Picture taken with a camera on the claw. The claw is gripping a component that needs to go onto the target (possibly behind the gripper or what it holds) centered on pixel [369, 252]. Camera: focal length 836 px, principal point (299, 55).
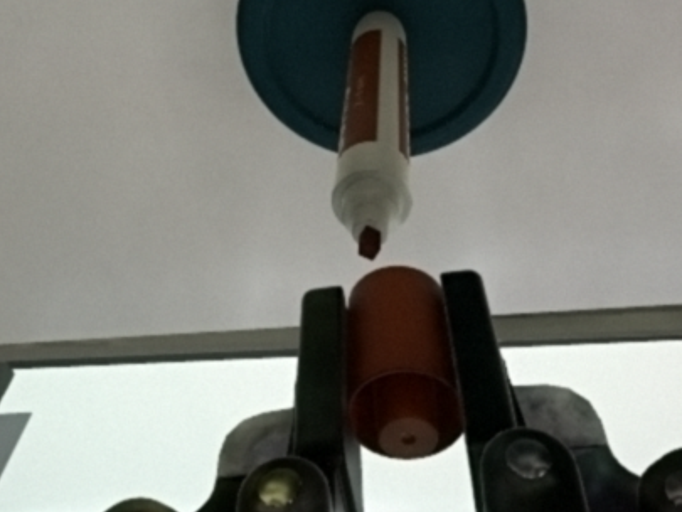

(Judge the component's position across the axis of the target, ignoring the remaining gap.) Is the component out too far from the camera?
No

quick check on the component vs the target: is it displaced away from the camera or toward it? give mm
toward the camera, 0.8 mm

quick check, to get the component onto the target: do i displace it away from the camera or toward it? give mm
away from the camera, 0.8 mm

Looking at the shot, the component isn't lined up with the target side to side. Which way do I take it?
Left

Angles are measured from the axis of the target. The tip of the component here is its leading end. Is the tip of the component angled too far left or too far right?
Too far left

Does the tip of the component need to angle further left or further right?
Further right

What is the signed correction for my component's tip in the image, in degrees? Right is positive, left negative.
3°
